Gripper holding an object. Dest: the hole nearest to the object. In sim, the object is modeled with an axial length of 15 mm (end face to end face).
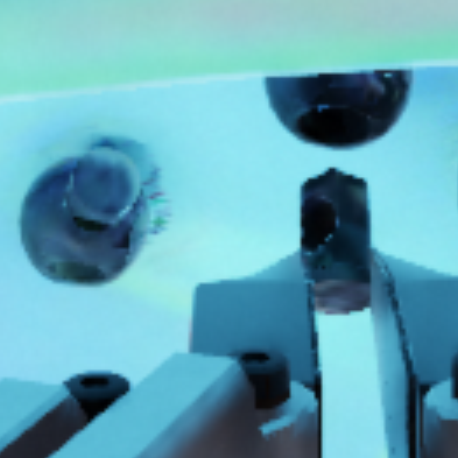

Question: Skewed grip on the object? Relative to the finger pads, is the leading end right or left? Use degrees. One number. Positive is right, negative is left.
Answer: 0
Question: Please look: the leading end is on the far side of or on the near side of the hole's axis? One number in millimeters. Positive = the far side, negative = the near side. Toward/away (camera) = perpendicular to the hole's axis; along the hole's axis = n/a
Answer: 5
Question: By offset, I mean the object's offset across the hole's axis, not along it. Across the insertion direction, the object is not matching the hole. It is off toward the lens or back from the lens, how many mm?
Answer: Back from the lens, 5 mm.
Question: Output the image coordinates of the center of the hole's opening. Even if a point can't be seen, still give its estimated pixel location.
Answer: [334, 126]
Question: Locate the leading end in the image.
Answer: [333, 172]
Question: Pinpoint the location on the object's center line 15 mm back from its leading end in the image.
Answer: [338, 294]
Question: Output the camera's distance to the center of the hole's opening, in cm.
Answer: 23.3 cm
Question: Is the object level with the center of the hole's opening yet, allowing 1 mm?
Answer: No
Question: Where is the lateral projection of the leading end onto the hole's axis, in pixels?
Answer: [333, 151]
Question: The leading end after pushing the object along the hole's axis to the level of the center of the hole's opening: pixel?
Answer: [335, 147]
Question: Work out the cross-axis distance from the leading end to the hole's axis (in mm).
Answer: 5 mm
